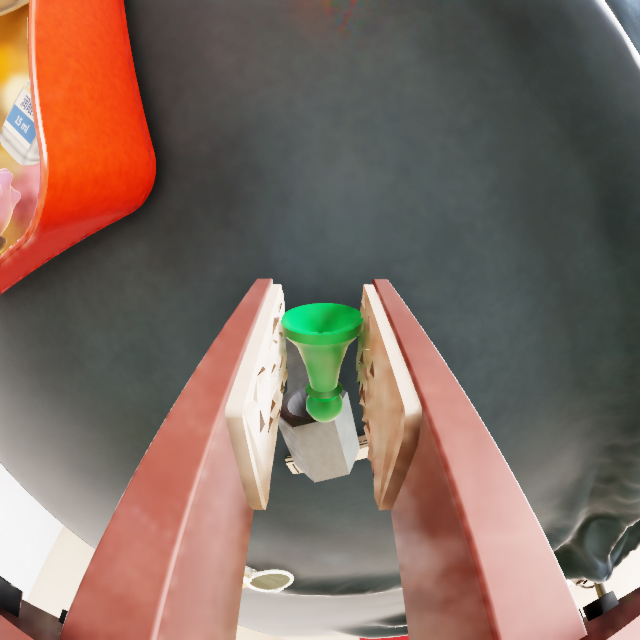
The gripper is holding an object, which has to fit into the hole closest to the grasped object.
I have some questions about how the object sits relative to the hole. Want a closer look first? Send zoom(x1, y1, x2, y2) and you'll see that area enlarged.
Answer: zoom(200, 280, 420, 500)
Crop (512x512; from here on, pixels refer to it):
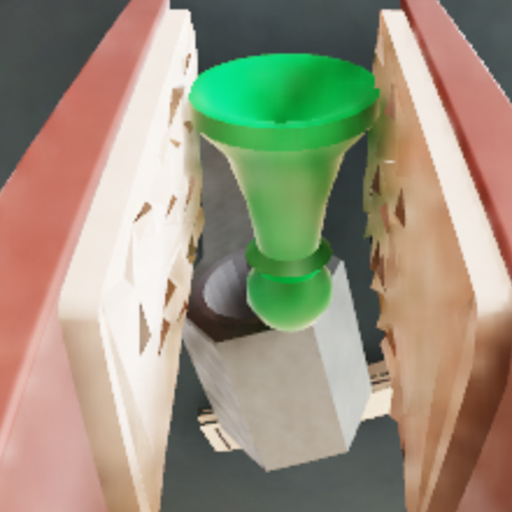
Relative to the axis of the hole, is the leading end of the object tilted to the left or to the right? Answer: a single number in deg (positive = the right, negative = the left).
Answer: -11
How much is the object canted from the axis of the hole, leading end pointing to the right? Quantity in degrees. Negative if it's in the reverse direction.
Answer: -11
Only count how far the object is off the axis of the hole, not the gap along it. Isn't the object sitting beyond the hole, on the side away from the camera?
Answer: No
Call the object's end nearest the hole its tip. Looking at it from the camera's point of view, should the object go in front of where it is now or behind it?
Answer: behind
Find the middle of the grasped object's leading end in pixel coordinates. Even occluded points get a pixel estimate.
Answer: (290, 319)
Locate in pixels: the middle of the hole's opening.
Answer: (254, 282)
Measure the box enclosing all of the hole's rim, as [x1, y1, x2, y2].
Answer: [203, 249, 307, 318]
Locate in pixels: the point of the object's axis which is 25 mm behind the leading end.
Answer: (284, 100)
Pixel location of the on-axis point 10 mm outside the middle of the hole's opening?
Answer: (232, 211)
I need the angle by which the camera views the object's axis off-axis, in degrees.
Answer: 50 degrees
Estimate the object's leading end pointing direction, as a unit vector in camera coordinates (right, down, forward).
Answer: [0.03, 0.92, 0.39]
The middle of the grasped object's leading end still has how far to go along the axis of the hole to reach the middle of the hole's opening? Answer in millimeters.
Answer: 0.1 mm
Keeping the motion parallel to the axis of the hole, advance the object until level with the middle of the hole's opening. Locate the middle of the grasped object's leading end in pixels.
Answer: (290, 319)
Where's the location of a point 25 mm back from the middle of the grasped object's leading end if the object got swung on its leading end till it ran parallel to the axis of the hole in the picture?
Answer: (230, 108)
